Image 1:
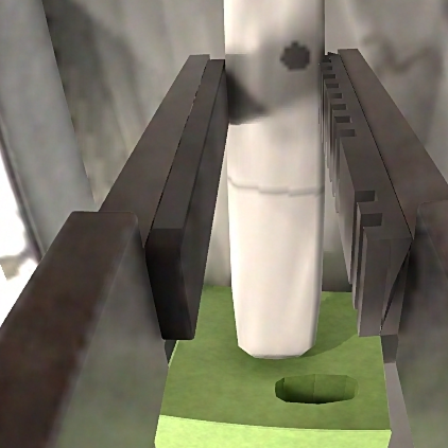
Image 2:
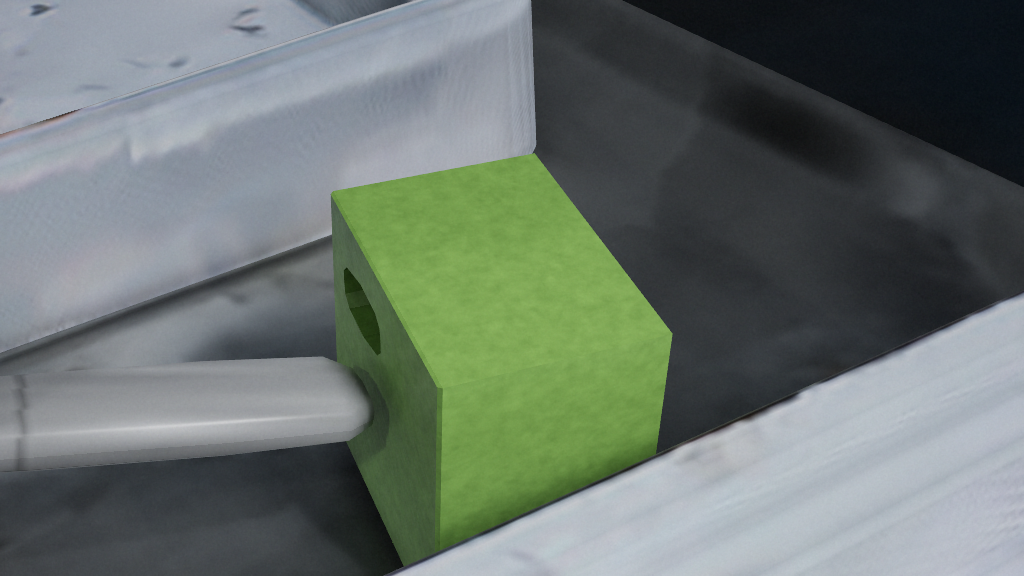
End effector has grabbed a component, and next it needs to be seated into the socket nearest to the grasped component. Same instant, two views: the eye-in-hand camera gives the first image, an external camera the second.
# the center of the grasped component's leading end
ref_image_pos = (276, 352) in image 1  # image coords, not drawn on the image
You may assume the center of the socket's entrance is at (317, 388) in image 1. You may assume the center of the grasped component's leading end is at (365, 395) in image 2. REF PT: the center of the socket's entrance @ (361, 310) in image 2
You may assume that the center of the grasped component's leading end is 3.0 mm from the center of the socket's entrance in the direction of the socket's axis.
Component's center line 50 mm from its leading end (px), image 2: (70, 417)
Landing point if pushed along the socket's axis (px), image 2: (382, 392)
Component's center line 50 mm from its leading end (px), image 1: (278, 207)
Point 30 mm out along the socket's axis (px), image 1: (325, 296)
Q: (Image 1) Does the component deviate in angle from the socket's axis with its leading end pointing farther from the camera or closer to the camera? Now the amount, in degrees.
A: Farther, 12 degrees
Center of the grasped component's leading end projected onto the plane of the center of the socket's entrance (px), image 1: (276, 360)
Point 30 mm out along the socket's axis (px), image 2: (192, 347)
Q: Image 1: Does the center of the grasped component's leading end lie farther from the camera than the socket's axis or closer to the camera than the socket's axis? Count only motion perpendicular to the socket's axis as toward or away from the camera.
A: Farther
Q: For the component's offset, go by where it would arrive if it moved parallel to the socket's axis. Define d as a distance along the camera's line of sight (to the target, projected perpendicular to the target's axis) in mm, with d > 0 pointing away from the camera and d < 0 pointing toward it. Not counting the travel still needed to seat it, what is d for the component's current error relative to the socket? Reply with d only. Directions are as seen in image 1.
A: 10.0
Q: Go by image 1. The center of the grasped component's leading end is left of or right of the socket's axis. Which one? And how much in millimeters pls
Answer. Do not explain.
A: Left, 10.8 mm
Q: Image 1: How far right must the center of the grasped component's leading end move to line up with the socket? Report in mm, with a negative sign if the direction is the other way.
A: 10.8
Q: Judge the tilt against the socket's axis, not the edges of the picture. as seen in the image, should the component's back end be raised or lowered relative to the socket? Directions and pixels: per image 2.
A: it should be lowered.
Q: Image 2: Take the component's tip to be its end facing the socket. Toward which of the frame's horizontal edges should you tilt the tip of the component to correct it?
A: Toward the top edge
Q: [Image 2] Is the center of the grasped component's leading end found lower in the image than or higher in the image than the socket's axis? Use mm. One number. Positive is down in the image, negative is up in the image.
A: 14.7
